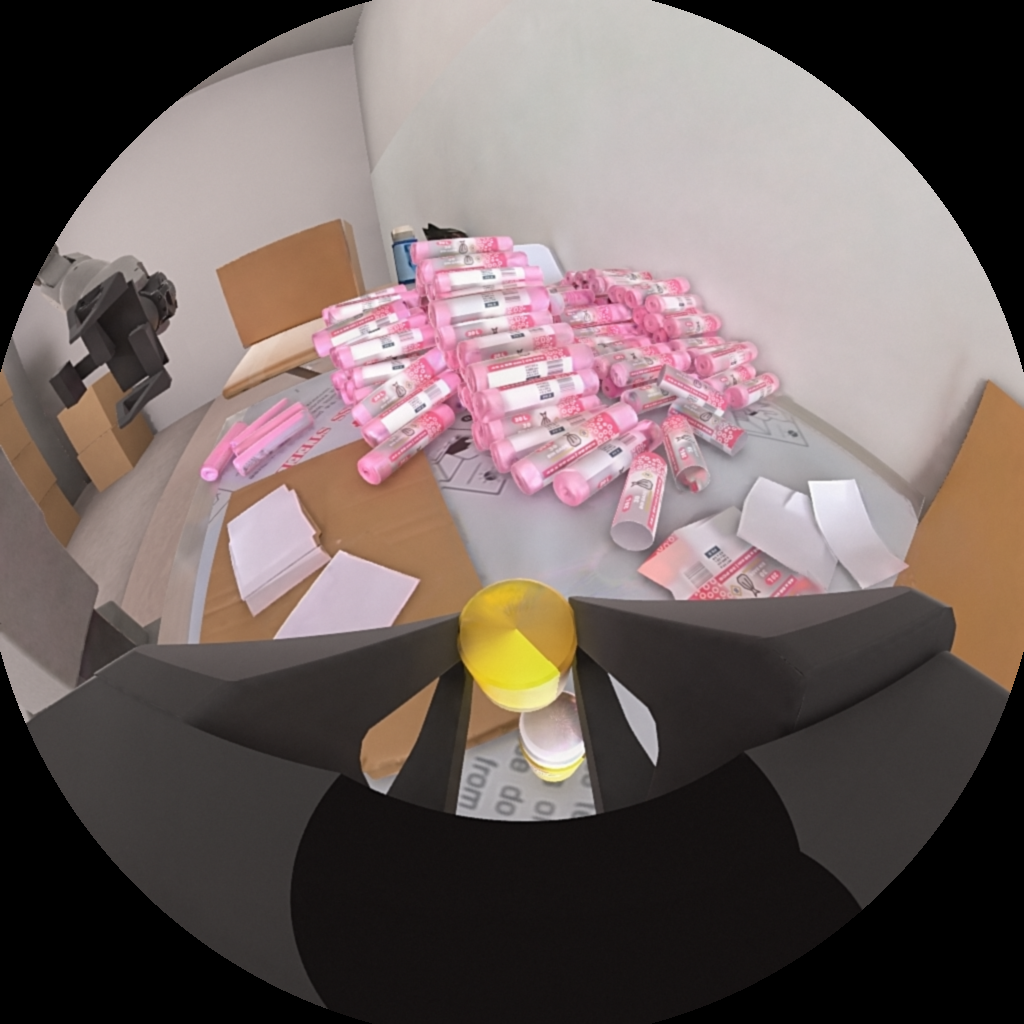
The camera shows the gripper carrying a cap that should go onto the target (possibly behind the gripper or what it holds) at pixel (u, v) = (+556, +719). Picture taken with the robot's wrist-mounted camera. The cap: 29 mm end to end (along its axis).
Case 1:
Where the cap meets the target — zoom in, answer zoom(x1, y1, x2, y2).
zoom(410, 570, 640, 800)
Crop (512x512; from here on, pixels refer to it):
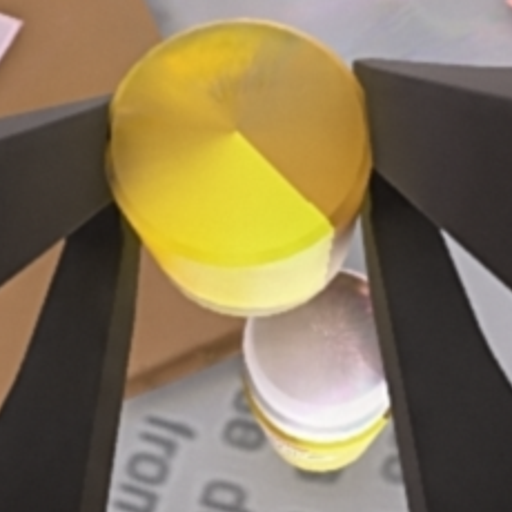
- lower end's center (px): (250, 217)
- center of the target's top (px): (325, 333)
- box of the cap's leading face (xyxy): [148, 124, 353, 315]
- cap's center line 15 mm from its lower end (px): (244, 179)
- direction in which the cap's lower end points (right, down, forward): [0.07, 0.65, 0.76]
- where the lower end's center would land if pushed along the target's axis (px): (253, 227)
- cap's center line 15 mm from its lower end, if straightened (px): (241, 168)
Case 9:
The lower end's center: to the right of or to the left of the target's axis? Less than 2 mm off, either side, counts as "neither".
left
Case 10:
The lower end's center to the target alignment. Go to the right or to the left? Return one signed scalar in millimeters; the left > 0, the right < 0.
-7
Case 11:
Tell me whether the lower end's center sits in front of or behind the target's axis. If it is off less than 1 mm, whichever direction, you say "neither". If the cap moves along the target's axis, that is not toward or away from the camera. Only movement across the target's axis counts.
behind
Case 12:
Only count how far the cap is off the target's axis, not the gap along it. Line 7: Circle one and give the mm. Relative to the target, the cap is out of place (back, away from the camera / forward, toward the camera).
Back, away from the camera, 15 mm
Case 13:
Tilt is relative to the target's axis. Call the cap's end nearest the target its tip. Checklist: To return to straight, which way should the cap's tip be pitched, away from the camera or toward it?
The tip should be pitched 5° toward the camera.
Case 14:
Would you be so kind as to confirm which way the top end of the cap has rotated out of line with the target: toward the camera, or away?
Toward
